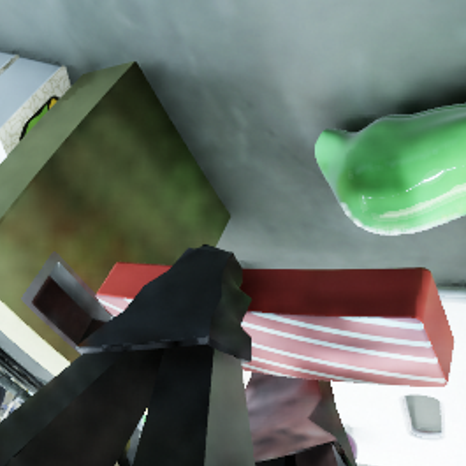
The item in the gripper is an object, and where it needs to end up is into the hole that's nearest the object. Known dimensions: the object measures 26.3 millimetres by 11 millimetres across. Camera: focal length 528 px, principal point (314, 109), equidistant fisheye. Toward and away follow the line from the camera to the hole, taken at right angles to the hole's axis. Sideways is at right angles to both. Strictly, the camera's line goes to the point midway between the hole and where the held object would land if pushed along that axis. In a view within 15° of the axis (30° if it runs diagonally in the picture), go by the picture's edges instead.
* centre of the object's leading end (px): (133, 310)
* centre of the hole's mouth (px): (78, 315)
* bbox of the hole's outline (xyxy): [30, 261, 120, 363]
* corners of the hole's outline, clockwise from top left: (58, 261), (120, 324), (98, 363), (30, 302)
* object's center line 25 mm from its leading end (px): (210, 320)
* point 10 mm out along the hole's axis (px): (102, 320)
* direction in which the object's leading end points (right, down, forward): [-0.89, 0.13, 0.44]
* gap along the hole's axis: 16 mm
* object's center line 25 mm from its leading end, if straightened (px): (212, 321)

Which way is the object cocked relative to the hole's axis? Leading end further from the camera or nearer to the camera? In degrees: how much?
1.2 deg further

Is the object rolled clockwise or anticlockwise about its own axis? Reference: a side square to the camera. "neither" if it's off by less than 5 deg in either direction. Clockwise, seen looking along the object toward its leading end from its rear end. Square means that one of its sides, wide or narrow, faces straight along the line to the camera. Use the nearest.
clockwise

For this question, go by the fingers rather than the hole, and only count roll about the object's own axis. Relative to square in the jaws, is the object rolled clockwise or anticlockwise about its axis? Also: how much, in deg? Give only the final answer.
0.9 deg clockwise

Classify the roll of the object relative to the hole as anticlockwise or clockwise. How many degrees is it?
1.7 deg clockwise

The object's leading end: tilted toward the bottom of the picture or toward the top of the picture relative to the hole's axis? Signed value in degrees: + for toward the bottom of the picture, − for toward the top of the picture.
0.7

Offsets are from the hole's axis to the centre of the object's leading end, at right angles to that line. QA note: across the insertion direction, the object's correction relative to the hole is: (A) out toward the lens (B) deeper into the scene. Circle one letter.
A

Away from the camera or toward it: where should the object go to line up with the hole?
Toward it
